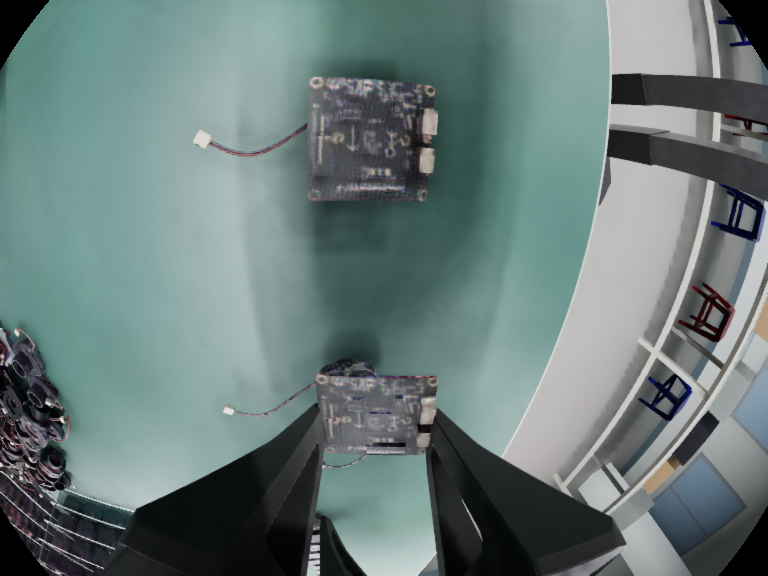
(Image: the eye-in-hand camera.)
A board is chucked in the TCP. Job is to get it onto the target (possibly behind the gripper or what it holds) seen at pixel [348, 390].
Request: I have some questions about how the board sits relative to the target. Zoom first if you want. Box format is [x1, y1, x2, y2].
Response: [290, 280, 500, 490]
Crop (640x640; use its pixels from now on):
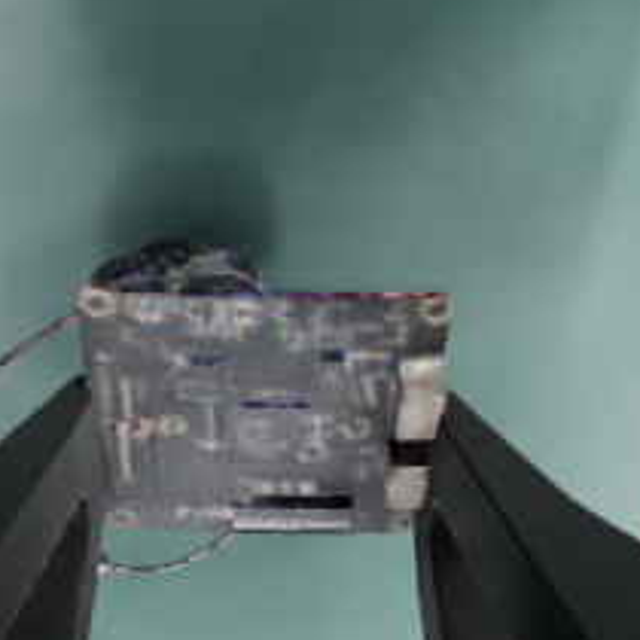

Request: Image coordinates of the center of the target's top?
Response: (179, 337)

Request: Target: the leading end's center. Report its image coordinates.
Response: (261, 418)

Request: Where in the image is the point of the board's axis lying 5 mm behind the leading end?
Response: (260, 450)

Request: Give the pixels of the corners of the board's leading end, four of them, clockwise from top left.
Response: (78, 278), (450, 287), (409, 520), (106, 514)

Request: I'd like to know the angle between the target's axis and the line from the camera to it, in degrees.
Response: 46 degrees

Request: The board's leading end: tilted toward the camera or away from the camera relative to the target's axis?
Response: Away

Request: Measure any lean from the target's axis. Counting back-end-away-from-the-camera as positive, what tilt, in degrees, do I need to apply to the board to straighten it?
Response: 7 degrees

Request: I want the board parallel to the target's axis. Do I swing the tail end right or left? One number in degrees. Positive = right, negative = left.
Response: +11

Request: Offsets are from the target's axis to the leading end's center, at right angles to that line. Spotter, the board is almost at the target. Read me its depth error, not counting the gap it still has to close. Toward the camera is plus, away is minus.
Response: +13 mm

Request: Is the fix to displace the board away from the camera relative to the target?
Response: Yes

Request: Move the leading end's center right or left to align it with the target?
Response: Left

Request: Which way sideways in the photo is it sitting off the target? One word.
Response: right

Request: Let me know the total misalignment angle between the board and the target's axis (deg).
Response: 13 degrees
